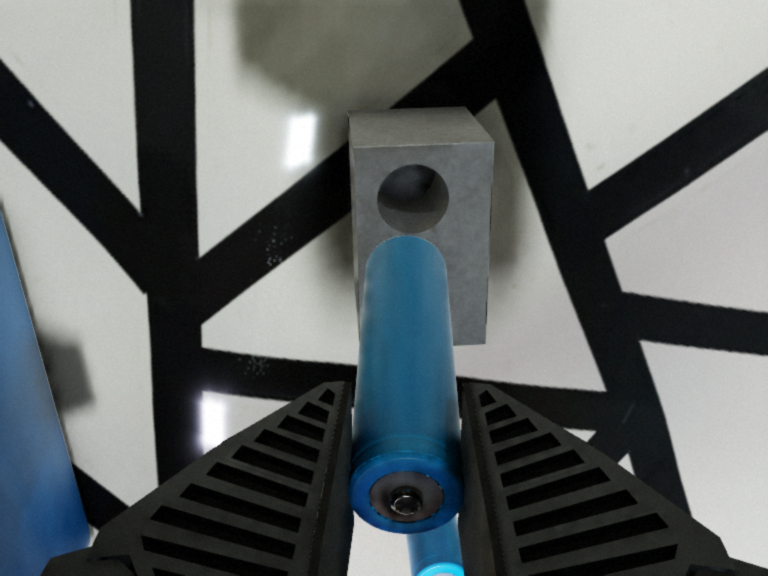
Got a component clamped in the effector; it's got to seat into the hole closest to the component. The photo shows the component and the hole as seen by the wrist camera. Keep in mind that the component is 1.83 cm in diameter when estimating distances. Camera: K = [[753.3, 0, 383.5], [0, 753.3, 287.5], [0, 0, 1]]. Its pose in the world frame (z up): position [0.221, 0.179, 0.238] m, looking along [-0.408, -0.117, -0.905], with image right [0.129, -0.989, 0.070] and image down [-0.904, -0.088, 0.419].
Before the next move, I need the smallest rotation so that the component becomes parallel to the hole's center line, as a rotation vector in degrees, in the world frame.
[4, 9, 0]
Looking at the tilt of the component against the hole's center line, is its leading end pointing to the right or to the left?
Right
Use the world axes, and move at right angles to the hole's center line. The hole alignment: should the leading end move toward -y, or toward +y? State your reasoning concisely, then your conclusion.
Move to the right ≈ 6.5 mm, along [0.40, -0.92, 0.00]
Move further from the camera ≈ -3.4 mm, along [-0.92, -0.40, 0.00]
y: 6.5 × -0.92 + -3.4 × -0.4 = -4.6 mm
So: -y
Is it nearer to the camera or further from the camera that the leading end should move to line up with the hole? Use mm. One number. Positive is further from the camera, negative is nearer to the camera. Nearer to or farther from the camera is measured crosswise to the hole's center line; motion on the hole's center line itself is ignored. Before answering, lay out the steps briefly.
Leading end at (405, 269), hole at (413, 199)
Gap along the axis ≈ 35.2 mm
Pushed straight in, it lands at (393, 217)
Its miss has a component of 11.8 px further from the camera
Scale that way ≈ 3.52 px/mm
Offset = 11.8 / 3.52 = 3.4 mm
So: -3.4
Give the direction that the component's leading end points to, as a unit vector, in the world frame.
[0.15, -0.07, -0.99]
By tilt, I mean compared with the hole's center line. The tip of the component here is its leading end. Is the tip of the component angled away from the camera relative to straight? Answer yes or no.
no
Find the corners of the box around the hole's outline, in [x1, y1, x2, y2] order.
[377, 164, 448, 233]
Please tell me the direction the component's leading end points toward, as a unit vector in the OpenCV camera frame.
[0.02, -0.55, 0.84]
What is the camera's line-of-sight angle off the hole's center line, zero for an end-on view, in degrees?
19 deg
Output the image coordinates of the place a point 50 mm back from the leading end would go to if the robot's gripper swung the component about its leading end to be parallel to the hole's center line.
(434, 387)
